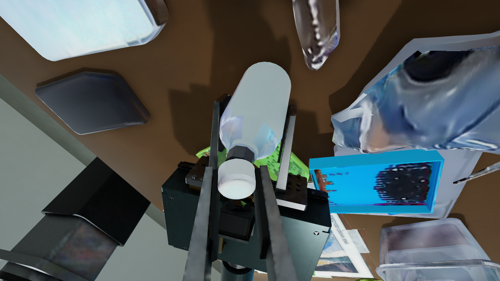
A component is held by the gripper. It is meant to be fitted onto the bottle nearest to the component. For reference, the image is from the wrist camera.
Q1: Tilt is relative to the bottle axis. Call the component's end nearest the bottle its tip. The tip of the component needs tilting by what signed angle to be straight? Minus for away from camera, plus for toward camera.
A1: +5.7°

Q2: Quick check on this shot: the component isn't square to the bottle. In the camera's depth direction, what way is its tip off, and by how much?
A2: Away from the camera, 5.7°

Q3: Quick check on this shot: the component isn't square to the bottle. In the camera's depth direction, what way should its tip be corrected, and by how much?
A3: Toward the camera, 5.7°

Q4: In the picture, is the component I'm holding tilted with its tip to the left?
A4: Yes

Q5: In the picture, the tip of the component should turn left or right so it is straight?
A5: right
